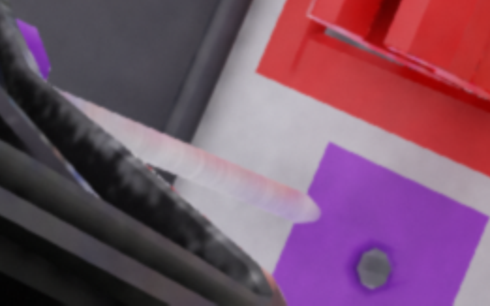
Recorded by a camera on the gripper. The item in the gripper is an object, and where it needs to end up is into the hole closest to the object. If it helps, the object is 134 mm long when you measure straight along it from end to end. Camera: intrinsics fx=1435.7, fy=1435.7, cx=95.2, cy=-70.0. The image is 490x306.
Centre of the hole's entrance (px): [367, 267]
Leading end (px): [314, 214]
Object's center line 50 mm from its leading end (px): [108, 129]
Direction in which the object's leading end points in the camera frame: [0.70, 0.37, 0.61]
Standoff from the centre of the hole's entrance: 17.0 mm
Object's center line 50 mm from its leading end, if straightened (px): [138, 160]
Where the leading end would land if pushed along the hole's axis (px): [362, 228]
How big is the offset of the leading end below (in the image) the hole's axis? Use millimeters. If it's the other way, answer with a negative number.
-6.2
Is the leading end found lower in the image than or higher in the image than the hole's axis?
Higher
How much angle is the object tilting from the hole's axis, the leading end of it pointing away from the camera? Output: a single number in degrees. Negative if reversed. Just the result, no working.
-8
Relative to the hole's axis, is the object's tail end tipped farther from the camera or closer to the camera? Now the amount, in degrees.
Farther, 8°
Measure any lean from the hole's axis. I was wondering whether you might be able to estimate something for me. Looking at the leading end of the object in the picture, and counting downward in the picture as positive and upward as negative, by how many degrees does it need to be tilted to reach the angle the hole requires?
-4°
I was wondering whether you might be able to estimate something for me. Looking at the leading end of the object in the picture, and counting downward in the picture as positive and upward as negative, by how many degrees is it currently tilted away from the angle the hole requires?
+4°
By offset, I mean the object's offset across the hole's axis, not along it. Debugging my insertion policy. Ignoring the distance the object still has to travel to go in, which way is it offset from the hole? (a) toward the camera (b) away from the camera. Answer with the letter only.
b
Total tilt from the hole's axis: 9°
